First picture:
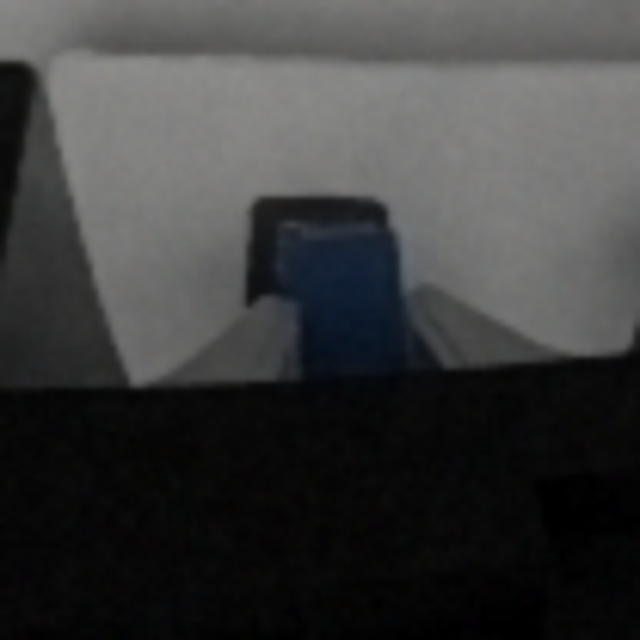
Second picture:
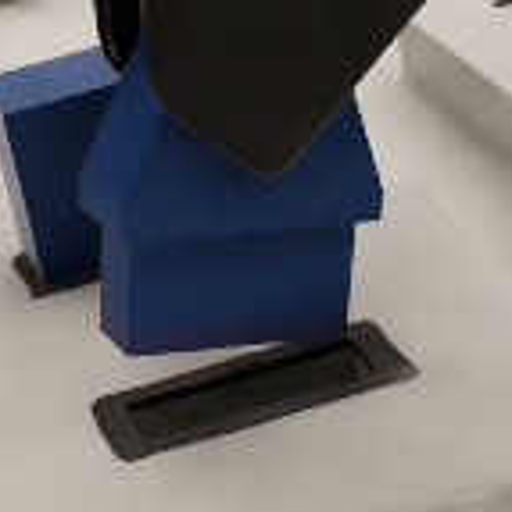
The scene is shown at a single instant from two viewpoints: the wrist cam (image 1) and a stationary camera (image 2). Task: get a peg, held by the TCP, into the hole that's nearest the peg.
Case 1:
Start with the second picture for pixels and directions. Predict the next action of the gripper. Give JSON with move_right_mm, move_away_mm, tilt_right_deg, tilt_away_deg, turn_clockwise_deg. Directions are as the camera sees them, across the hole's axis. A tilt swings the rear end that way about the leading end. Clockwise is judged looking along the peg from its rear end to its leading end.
{"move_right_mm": 1.0, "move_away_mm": -2.7, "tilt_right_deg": -14, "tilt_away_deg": -4, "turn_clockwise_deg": 8}
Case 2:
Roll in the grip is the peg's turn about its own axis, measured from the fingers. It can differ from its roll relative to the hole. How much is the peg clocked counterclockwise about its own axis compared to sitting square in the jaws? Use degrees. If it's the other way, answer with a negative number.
3
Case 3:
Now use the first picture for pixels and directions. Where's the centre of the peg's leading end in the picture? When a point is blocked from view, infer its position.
(349,326)
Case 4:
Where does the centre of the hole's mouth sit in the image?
(315,331)
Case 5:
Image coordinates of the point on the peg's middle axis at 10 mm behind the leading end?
(352,357)
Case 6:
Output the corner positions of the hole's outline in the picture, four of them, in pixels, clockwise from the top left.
(275,223), (361,225), (356,438), (269,436)
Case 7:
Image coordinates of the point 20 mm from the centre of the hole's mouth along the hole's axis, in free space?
(314,334)
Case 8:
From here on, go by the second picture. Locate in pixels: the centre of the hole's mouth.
(249,389)
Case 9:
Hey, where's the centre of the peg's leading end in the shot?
(223,332)
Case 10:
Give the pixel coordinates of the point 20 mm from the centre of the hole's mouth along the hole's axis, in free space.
(199,152)
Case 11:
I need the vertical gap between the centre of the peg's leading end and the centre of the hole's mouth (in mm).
4.0
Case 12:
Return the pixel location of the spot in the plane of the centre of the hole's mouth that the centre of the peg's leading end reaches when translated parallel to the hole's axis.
(233,377)
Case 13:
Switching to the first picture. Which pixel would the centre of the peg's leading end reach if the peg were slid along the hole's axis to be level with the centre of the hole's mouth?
(348,325)
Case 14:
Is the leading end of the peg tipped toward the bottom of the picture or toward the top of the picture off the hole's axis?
up
